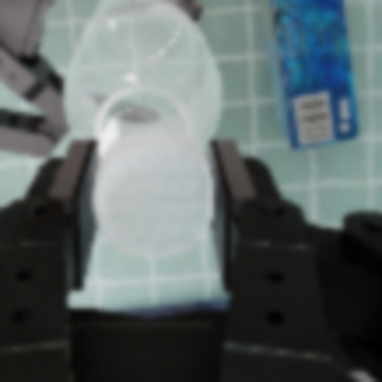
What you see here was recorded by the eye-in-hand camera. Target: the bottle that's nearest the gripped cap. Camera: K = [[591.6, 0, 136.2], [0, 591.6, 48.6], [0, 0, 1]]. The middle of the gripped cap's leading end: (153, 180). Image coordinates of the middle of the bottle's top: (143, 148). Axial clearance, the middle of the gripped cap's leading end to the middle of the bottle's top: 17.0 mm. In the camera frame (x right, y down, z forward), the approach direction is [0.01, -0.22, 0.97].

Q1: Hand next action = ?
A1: Move the gripped cap 3 mm left and 2 mm closer to the camera. Then push it straight on.
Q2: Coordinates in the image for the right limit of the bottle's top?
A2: (188, 147)
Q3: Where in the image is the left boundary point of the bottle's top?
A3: (98, 149)
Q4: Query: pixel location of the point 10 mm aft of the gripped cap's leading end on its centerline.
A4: (153, 197)
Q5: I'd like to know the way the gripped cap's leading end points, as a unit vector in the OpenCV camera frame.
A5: [0.03, -0.22, 0.98]
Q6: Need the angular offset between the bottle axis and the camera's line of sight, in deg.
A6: 22 deg
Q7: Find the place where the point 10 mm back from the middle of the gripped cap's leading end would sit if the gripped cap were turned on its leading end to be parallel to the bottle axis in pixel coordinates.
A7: (153, 198)
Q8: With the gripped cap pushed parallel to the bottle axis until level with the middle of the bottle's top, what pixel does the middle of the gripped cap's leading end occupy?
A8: (152, 155)
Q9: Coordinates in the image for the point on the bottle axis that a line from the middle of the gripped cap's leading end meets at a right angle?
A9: (143, 173)
